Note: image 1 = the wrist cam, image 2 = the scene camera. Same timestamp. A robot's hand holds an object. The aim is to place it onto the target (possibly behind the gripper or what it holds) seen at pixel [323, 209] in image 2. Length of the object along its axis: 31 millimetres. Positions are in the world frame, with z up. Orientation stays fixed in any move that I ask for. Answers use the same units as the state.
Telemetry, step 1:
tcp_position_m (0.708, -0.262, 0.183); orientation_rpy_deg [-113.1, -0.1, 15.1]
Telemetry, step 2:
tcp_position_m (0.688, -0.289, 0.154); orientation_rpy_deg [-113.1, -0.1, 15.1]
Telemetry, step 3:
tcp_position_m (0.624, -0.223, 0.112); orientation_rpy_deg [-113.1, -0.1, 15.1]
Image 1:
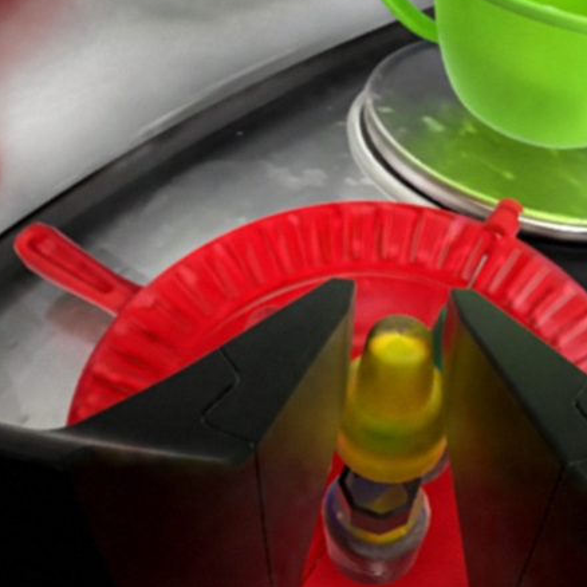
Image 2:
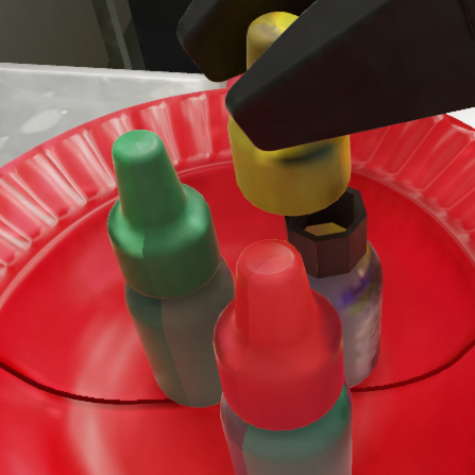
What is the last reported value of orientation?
[-113.1, -0.1, 15.1]
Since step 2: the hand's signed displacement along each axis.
(-0.064, 0.066, -0.042)
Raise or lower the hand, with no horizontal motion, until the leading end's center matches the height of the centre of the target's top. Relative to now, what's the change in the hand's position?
(0.000, 0.000, -0.011)
